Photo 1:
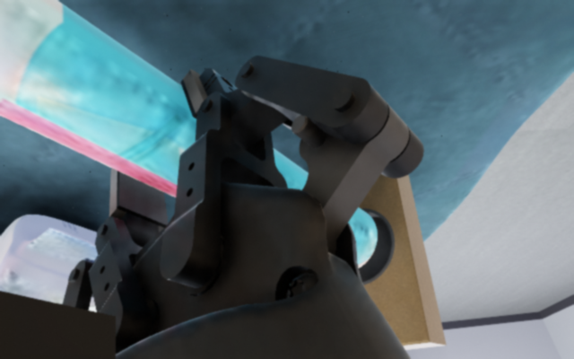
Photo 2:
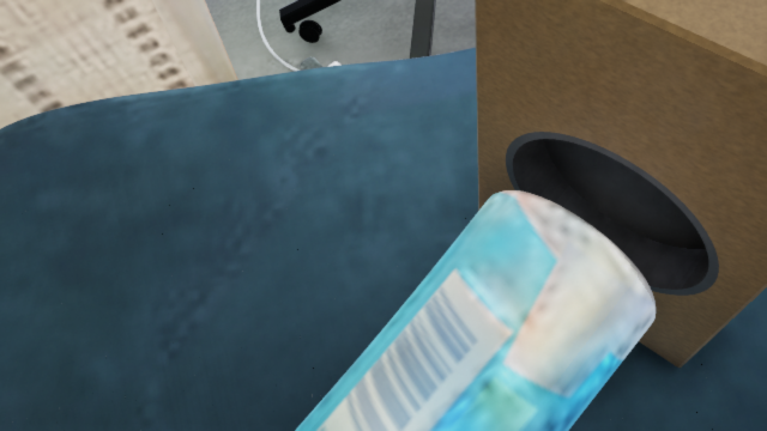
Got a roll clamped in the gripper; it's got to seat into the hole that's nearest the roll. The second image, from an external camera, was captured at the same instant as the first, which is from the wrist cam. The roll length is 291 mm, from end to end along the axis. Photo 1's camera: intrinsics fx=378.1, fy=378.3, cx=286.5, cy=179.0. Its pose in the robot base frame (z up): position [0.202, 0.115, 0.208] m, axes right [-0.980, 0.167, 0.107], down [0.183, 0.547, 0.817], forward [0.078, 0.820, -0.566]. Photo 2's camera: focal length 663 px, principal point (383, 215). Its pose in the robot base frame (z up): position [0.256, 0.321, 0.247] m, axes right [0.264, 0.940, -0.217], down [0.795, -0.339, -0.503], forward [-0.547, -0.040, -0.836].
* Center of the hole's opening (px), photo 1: (357, 245)
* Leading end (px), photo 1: (348, 241)
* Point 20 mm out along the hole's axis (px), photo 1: (340, 238)
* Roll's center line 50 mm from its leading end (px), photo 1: (301, 214)
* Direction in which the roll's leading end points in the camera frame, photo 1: [0.65, 0.42, 0.63]
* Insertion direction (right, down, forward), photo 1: [0.68, 0.36, 0.64]
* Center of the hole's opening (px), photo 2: (602, 217)
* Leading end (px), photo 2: (572, 252)
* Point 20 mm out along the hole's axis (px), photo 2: (555, 278)
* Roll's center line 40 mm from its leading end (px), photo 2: (466, 383)
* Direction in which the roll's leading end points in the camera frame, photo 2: [0.66, -0.73, 0.20]
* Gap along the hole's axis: 11.9 mm
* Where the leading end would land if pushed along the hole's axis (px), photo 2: (600, 215)
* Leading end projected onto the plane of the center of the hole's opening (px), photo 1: (358, 245)
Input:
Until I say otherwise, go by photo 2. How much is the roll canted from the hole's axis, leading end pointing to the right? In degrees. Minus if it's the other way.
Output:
1.6
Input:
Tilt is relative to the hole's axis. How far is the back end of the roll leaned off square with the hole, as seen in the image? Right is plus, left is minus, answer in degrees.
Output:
-1.6°
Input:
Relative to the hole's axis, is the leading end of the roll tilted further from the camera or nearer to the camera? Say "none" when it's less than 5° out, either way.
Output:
none
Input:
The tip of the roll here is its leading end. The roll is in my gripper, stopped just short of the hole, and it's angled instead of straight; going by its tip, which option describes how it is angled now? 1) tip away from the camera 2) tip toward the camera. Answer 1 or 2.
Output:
2
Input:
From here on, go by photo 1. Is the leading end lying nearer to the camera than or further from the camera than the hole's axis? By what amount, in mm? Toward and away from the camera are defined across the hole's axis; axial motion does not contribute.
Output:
Nearer, 0.5 mm
